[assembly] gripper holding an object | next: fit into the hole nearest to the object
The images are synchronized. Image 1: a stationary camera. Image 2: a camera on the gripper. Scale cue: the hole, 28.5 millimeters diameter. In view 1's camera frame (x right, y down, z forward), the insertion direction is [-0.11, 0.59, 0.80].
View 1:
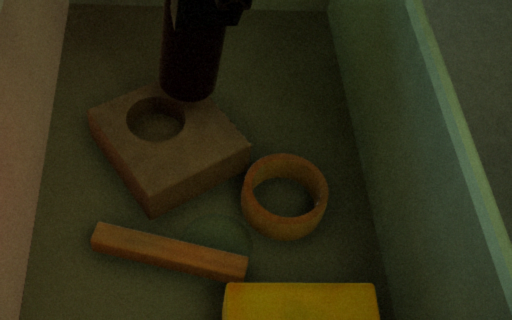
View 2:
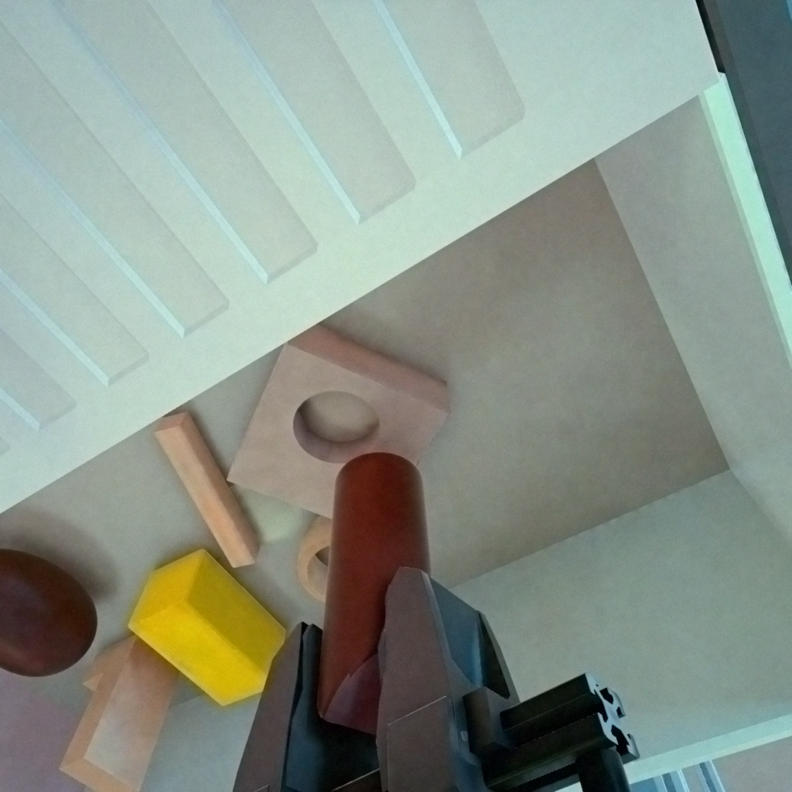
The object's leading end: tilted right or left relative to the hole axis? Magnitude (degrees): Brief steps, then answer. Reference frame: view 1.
Leading end at [187, 80]
30 mm back along its center line: [193, 33]
If it were straight, that would be at [188, 32]
The difference has a component of 5.0 px right
At about 2.33 px/mm, that's 5.0 / 2.33 = 2.1 mm
Its tail end leans asin(2.1 / 30) = 4° that way, so its leading end points left
So: left, 4 degrees

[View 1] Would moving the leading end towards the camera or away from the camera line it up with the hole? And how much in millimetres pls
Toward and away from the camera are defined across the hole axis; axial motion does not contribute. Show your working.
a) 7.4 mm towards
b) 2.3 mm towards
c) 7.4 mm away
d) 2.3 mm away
View 1: leading end at [187, 80], hole at [156, 118]
View 2: leading end at [379, 485], hole at [336, 428]
Let g be the gap along the axis, d the offset away from view 1's camera, and s the offset to the right in view 1
s ≈ 14.9 mm
In view 1 it looks 17.2 mm out along the axis: 0.64 g + 0.77 d - 0.03 s = 17.2
In view 2 it looks 15.3 mm out along the axis: 0.56 g - 0.57 d + 0.61 s = 15.3
Solving: g = 18.6 mm, d = 7.4 mm
So: a

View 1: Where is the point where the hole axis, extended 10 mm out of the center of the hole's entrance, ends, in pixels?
[155, 104]

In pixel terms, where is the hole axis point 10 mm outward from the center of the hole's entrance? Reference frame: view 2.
[333, 446]

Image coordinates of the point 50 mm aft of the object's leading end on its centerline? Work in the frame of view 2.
[380, 627]

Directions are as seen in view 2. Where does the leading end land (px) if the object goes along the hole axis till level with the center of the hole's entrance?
[380, 449]

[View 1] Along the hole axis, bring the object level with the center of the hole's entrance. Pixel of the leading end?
[186, 107]
